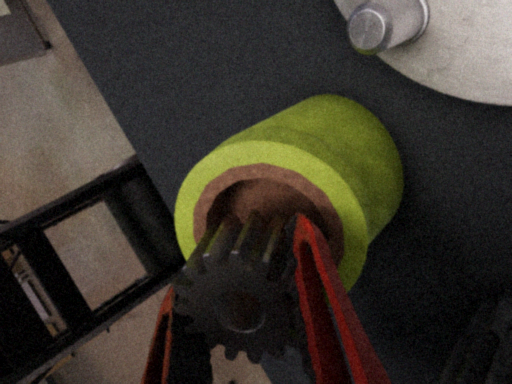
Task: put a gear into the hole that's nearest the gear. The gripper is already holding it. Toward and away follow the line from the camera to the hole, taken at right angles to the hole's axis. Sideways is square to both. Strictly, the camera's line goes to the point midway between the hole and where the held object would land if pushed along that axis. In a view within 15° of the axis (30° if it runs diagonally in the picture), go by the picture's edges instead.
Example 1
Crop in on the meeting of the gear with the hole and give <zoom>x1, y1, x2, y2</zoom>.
<zoom>110, 84, 410, 384</zoom>
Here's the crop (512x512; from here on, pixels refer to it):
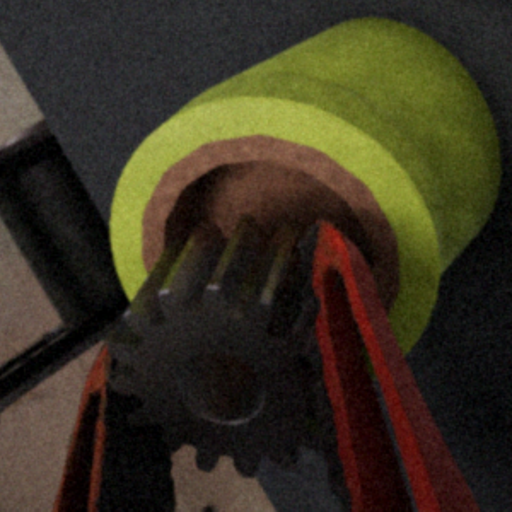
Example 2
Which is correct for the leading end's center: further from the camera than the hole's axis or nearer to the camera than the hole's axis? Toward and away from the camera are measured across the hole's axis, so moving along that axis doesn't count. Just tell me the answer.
Further
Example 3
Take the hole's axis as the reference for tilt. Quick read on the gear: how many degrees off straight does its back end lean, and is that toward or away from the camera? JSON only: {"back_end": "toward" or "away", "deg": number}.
{"back_end": "away", "deg": 2}
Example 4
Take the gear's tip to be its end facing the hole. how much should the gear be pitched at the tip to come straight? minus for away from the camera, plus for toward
-2°
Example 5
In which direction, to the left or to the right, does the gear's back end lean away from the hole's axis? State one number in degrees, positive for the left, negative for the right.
-4
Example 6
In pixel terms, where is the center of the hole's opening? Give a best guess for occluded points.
(264, 261)
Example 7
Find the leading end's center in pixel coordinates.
(251, 304)
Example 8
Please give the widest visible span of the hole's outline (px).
217
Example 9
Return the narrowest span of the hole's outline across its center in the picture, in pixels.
184
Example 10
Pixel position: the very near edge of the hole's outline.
(309, 173)
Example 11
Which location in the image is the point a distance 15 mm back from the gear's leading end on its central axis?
(233, 351)
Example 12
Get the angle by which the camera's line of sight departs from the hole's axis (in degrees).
32
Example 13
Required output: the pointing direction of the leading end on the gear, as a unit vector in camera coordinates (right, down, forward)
[0.21, -0.43, 0.88]
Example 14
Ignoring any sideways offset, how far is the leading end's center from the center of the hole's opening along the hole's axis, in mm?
1.6 mm
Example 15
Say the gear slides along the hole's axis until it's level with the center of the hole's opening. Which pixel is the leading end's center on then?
(253, 300)
